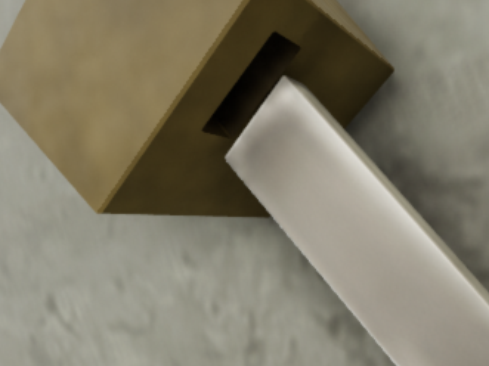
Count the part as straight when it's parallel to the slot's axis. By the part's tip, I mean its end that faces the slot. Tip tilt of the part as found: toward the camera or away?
As found, the tip is tilted 4° away from the camera.
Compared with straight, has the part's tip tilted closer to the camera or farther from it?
Farther from the camera.
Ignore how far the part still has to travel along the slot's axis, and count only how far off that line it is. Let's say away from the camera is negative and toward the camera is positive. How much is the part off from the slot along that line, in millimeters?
-5 mm
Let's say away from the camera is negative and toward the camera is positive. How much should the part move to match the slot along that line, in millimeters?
+5 mm
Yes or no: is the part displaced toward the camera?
No
